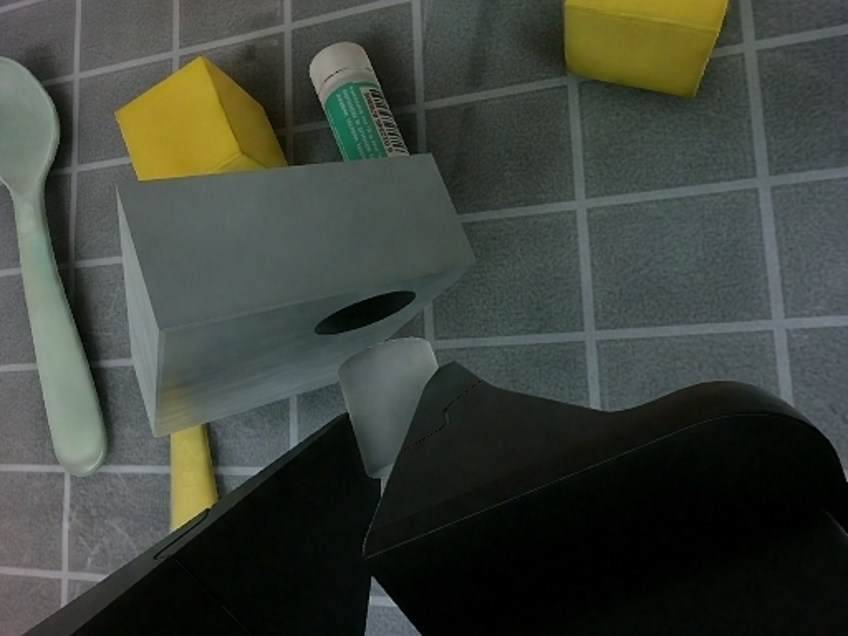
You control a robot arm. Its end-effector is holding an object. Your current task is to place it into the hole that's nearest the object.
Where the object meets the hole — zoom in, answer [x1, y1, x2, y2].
[280, 280, 470, 470]
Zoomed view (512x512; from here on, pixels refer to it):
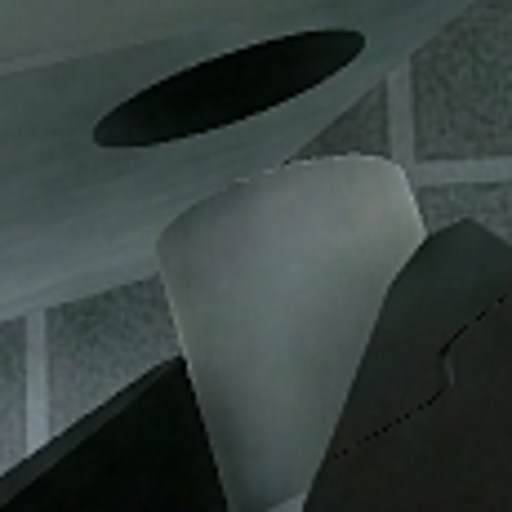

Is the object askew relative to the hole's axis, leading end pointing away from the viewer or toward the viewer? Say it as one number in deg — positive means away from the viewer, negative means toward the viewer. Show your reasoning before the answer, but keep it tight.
If it were straight, the object would be seen about 82° from end-on
It's seen about 71° from end-on
Its tail end leans 82 - 71 = 11° toward the viewer, so its leading end points away from the viewer
So: 11

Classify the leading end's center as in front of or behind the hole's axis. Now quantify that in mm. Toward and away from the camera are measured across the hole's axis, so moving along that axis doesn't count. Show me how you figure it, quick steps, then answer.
Leading end at [280, 213], hole at [230, 91]
Gap along the axis ≈ 9.0 mm
Pushed straight in, it lands at [239, 103]
Its miss has a component of 13.9 px away from the viewer
Scale that way ≈ 3.08 px/mm
Offset = 13.9 / 3.08 = 4.5 mm
So: behind, 4.5 mm

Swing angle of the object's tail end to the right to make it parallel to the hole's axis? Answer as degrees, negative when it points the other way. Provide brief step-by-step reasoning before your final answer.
Leading end at [280, 213]
10 mm back along its center line: [319, 339]
If it were straight, that would be at [327, 340]
The difference has a component of 7.2 px to the left
At about 13.89 px/mm, that's 7.2 / 13.89 = 0.5 mm
Its tail end leans asin(0.5 / 10) = 3° that way, so its leading end points to the right
So: 3

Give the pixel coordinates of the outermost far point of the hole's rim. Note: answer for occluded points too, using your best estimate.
[241, 120]

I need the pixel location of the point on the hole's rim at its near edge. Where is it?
[217, 56]

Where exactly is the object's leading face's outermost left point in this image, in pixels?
[153, 254]

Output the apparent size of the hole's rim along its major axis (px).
290 px

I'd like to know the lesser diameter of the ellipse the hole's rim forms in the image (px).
67 px

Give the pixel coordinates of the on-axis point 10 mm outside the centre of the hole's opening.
[278, 219]

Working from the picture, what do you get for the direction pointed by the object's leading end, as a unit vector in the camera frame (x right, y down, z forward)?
[-0.31, -0.88, 0.37]
